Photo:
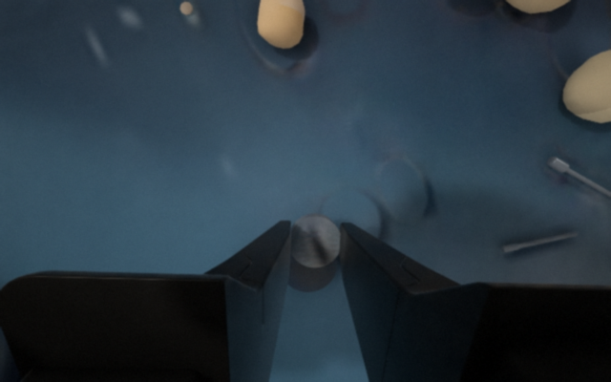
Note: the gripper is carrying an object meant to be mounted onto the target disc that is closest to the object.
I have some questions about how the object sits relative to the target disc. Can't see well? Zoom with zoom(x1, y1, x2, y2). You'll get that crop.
zoom(180, 80, 450, 350)
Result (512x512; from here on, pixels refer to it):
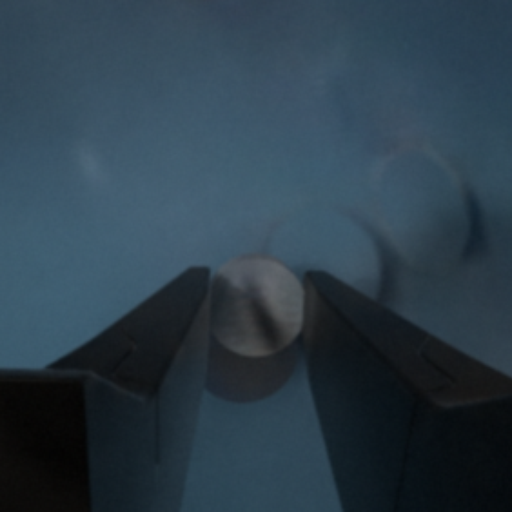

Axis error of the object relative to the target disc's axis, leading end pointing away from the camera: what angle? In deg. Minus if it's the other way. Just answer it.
-2

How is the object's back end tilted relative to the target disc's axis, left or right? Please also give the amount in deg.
0°

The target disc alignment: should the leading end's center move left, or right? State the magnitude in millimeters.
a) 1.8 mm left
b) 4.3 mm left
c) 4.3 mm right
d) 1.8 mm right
b

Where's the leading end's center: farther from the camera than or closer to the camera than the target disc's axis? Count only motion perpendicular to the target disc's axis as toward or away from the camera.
closer

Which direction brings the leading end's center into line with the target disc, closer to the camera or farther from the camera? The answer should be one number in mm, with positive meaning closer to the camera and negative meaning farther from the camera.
-20.7

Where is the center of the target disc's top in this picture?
(243, 349)

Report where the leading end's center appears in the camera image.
(254, 299)

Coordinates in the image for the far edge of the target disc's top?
(251, 402)

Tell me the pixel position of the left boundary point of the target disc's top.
(187, 357)

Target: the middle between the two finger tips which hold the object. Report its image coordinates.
(248, 293)

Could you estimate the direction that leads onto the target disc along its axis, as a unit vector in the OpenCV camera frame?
[-0.03, -0.09, 1.00]

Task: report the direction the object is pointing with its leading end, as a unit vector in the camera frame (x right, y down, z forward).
[-0.04, -0.12, 0.99]

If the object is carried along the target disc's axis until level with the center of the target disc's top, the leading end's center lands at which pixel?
(247, 271)

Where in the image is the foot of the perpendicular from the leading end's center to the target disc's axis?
(248, 397)
